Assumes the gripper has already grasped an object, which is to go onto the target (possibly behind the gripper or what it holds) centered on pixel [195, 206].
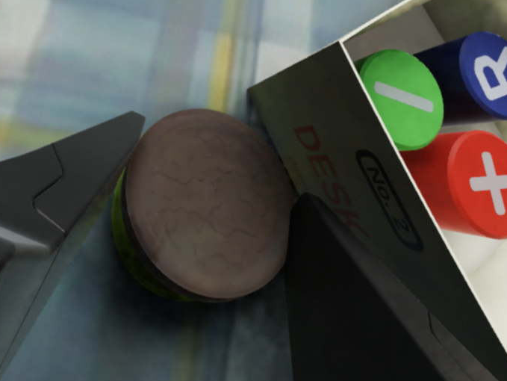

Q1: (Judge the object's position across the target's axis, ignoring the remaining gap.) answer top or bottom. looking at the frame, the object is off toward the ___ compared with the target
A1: top

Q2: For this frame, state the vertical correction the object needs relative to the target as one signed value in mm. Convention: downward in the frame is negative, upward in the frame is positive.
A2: -2.9 mm

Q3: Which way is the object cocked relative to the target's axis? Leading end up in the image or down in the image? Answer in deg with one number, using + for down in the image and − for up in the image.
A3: 23

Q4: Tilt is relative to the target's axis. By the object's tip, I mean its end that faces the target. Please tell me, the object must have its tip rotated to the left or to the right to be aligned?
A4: To the right.

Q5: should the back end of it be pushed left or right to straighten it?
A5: left
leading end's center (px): [207, 197]
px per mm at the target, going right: 3.5

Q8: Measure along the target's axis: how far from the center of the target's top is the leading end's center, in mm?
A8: Can't tell exactly from nearly end-on: probably 3 to 16 mm. A side view would help.
